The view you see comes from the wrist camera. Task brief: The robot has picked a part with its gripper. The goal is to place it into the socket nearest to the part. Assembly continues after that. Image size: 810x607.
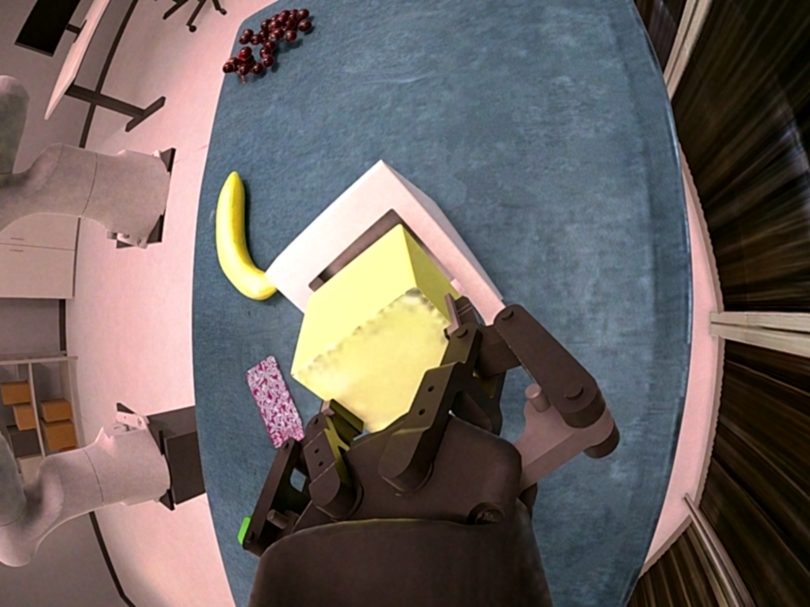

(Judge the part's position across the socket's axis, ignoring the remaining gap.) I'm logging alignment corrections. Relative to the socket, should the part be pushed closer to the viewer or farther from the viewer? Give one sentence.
It should be pushed closer to the viewer.
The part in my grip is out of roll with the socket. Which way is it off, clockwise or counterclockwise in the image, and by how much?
Clockwise, by 2°.
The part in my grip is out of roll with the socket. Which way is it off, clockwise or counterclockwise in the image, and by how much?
Clockwise, by 2°.
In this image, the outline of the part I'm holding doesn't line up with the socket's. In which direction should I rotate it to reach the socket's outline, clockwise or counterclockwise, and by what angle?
Counterclockwise, 2°.
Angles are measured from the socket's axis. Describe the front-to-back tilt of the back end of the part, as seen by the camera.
Leaning away from the camera
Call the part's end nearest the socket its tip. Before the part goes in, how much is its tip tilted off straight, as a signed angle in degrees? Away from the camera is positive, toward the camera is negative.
-7°
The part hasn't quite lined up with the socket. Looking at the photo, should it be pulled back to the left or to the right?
It should be pulled back to the left.
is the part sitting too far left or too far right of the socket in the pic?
too far right
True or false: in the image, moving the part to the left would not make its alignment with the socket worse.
True
